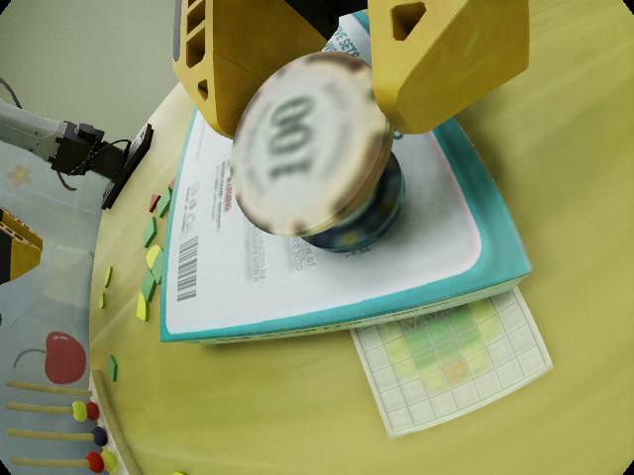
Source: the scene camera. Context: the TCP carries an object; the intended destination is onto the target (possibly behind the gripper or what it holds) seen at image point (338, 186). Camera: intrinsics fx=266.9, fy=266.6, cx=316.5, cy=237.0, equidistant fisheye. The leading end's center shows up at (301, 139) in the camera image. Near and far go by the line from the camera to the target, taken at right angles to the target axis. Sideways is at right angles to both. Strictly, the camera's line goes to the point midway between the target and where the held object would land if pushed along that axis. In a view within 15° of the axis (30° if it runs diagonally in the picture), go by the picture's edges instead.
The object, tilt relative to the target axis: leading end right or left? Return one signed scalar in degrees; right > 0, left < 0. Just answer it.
12
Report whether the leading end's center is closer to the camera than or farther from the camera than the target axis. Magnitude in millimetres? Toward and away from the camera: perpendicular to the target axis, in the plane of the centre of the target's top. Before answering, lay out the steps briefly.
Leading end at (301, 139), target at (338, 186)
Gap along the axis ≈ 30.6 mm
Pushed straight on, it lands at (361, 199)
Its miss has a component of 25.1 px closer to the camera
Scale that way ≈ 2.65 px/mm
Offset = 25.1 / 2.65 = 9.5 mm
So: 9.5 mm closer
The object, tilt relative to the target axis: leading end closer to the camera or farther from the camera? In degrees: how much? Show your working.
Leading end at (301, 139)
10 mm back along its center line: (266, 121)
If it were straight, that would be at (270, 109)
The difference has a component of 3.7 px closer to the camera
At about 2.63 px/mm, that's 3.7 / 2.63 = 1.4 mm
Its back end leans asin(1.4 / 10) = 8° that way, so its leading end points farther from the camera
So: 8 degrees farther
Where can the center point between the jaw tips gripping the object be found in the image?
(297, 126)
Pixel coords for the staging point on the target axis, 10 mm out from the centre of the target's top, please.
(322, 171)
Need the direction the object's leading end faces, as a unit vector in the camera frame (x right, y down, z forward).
[0.58, 0.05, 0.81]
